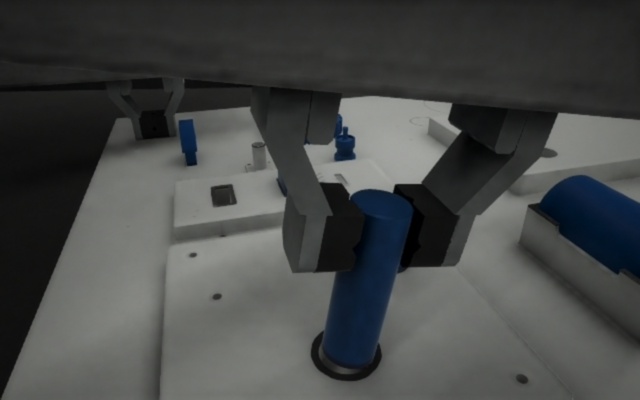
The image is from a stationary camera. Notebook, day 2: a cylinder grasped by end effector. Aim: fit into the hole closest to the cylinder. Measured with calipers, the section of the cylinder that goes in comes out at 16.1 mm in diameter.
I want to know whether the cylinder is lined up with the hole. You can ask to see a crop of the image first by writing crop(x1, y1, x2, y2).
crop(210, 130, 480, 400)
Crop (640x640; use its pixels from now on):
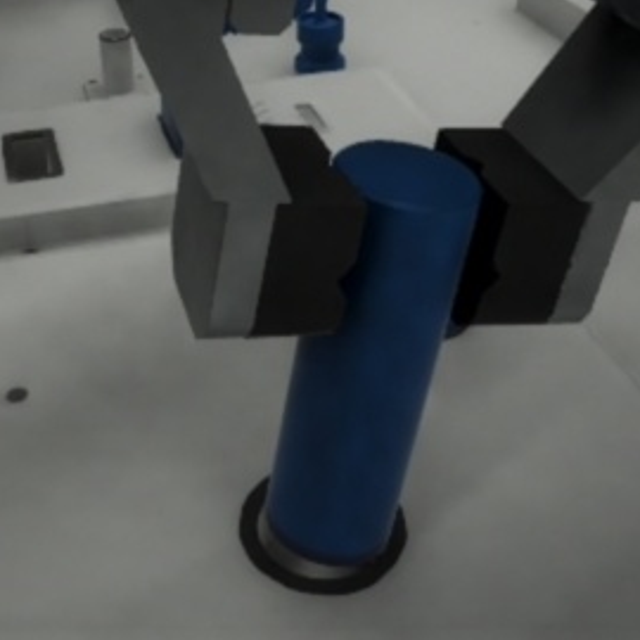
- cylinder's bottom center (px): (326, 520)
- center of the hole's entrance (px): (323, 525)
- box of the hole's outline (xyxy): [258, 478, 389, 577]
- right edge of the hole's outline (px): (389, 528)
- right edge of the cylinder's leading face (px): (389, 530)
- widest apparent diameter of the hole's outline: 131 px
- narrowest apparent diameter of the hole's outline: 99 px
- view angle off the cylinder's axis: 46.8°
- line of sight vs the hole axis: 42.8°
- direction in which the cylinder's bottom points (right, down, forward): [-0.14, 0.89, 0.43]
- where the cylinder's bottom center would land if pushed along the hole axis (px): (326, 544)
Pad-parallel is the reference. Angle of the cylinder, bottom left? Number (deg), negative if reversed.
-0.4
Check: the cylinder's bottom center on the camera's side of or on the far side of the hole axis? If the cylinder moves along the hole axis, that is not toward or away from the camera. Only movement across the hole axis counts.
camera's side
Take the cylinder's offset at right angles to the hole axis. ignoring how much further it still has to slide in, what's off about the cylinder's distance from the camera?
it's too close
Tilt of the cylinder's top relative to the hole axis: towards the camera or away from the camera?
away
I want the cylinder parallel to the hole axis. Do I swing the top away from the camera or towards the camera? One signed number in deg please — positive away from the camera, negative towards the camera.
-3.1
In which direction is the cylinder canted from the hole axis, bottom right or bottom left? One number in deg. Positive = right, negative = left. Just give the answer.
-8.6
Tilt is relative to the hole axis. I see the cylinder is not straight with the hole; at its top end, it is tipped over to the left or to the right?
It is tipped to the right.
